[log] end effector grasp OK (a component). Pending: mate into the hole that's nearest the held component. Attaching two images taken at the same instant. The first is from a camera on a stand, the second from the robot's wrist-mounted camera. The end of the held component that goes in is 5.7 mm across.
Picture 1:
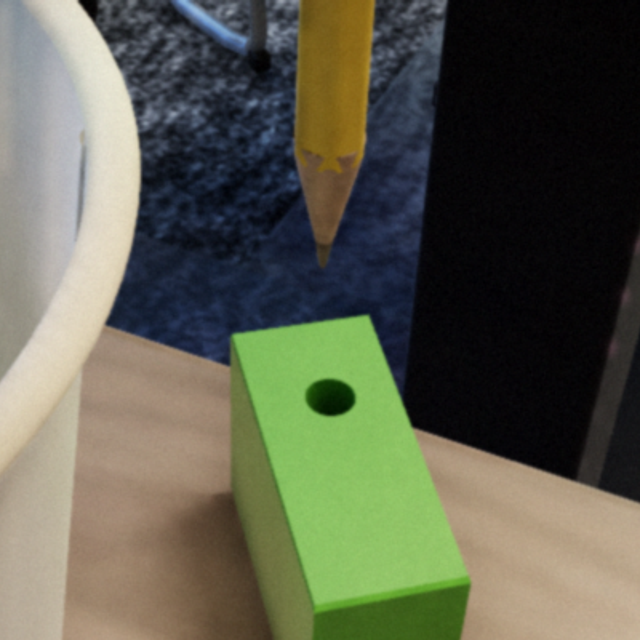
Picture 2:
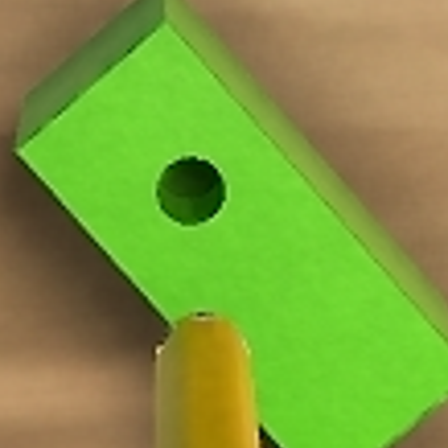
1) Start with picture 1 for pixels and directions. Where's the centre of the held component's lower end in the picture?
[322, 266]
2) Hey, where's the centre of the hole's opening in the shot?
[330, 397]
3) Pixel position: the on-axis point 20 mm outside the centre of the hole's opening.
[338, 278]
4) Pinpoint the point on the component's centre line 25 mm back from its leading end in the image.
[333, 72]
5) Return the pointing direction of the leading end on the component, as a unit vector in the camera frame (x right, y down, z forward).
[-0.10, 0.66, 0.74]
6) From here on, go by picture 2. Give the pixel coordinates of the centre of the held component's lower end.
[200, 314]
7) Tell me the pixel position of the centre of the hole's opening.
[190, 191]
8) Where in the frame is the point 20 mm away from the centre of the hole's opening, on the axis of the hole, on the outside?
[194, 236]
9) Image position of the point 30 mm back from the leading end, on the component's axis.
[205, 401]
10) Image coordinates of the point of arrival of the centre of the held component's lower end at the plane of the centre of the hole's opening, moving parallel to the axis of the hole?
[195, 248]
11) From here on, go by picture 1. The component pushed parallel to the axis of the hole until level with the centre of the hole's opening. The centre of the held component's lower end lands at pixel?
[313, 426]
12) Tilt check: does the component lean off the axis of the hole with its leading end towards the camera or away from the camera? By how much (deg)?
Towards, 1 deg
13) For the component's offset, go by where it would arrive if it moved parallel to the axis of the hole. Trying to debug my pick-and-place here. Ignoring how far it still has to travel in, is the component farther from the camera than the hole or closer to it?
Closer
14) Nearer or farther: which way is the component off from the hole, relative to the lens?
Nearer
